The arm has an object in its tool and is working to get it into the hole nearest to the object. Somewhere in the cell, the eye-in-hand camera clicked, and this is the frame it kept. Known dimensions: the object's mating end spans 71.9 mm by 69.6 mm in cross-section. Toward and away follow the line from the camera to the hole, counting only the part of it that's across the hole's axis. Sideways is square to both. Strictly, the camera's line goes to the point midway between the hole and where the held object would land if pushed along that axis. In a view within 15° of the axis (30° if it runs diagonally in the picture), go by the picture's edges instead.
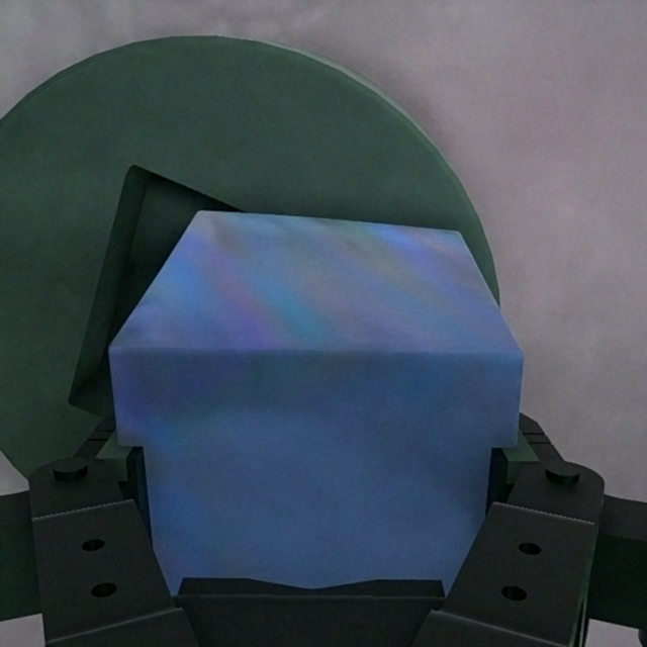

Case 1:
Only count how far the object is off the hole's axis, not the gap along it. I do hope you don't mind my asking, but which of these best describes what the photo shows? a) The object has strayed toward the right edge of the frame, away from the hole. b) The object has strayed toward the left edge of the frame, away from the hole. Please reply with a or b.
a

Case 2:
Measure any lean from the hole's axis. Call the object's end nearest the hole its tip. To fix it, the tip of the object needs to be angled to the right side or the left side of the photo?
It needs to be angled to the right side.

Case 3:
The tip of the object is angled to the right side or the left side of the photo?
It is angled to the left side.

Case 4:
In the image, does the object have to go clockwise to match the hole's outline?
Yes.

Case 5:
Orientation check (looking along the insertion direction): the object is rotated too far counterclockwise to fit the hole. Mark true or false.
True

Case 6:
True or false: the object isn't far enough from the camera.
True
